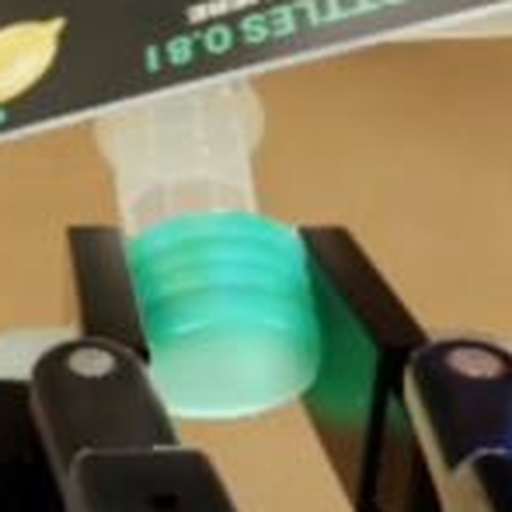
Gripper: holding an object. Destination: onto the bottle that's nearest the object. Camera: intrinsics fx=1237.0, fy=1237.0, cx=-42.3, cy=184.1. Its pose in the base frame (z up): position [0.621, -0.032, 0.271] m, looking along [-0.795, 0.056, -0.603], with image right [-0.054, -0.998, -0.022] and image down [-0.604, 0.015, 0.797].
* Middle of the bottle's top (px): (188, 211)
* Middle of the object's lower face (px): (206, 264)
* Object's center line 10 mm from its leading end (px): (216, 328)
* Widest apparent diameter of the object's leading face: 197 px
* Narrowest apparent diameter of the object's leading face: 107 px
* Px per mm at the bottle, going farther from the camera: 4.0
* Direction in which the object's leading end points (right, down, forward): [0.00, -0.79, 0.61]
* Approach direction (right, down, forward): [0.02, -0.80, 0.60]
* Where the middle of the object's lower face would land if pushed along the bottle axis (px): (196, 179)
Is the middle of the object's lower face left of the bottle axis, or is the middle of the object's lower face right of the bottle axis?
Right
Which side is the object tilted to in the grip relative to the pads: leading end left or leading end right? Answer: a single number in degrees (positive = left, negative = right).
+1
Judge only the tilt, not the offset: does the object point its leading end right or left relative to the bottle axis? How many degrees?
1° left
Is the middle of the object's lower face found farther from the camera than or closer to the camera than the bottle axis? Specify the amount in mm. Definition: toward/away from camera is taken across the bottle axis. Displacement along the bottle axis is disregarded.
7.4 mm closer
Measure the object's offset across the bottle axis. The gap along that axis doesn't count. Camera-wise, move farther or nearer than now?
Farther
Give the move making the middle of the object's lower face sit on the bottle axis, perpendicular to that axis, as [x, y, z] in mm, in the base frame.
[-7.5, 0.5, 0.0]
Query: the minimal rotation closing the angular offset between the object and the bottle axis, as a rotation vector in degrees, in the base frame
[-1, 0, 0]
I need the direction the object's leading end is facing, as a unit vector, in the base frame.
[-0.01, 0.02, -1.00]
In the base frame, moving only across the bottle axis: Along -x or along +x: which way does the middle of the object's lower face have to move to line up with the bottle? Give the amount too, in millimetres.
7.5 mm -x
